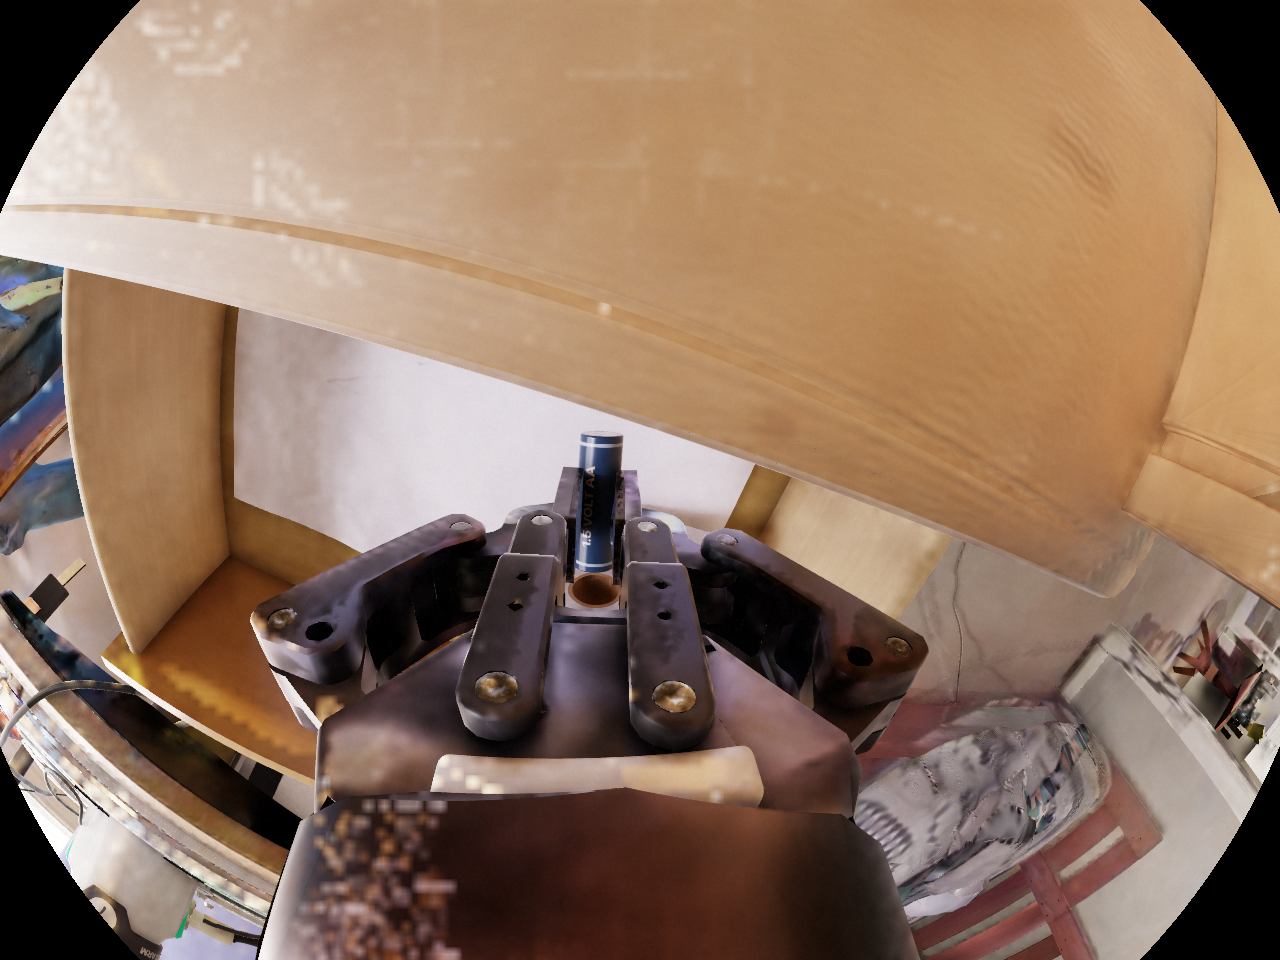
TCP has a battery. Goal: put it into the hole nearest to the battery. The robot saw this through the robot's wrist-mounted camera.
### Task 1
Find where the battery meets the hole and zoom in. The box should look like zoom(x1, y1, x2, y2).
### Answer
zoom(460, 410, 720, 670)
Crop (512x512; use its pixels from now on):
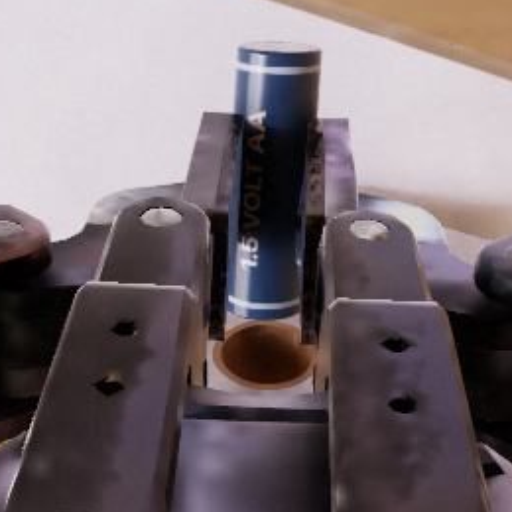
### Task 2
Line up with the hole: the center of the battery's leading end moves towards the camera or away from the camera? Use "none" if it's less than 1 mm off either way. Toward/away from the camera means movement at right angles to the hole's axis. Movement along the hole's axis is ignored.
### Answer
towards
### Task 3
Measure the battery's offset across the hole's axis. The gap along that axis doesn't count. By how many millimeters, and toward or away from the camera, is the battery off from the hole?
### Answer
1.9 mm away from the camera.
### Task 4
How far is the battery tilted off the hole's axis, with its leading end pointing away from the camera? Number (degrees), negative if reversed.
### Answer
-10.4
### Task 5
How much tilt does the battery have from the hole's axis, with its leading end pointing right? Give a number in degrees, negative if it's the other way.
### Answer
-1.7
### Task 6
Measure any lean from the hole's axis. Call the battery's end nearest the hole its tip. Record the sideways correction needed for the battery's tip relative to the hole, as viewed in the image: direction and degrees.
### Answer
Right, 1.7°
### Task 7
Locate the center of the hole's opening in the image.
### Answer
[267, 353]
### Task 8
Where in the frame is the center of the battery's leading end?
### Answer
[262, 310]
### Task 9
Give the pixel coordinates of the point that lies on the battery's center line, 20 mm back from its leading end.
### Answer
[267, 205]
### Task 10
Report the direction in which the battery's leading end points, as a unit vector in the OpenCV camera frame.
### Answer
[-0.08, 0.97, 0.25]
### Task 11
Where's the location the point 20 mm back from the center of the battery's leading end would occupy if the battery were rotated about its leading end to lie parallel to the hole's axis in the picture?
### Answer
[264, 214]
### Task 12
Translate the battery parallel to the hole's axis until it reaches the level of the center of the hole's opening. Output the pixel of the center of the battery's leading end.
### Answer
[262, 346]
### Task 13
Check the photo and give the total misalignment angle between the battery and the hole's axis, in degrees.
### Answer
10.6
